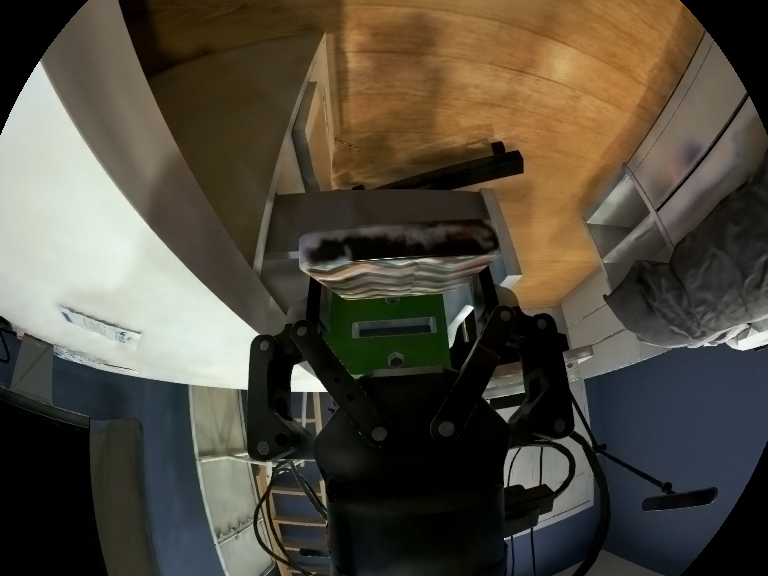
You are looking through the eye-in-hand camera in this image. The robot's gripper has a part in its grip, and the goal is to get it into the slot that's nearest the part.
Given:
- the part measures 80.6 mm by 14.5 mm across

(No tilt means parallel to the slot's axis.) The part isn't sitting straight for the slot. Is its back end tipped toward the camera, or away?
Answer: Toward

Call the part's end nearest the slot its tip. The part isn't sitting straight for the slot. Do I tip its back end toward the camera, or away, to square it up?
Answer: Away

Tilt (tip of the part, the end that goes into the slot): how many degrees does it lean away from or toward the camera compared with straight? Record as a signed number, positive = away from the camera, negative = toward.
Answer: 16°

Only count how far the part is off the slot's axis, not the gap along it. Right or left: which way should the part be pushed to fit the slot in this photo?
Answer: It should be pushed to the left.
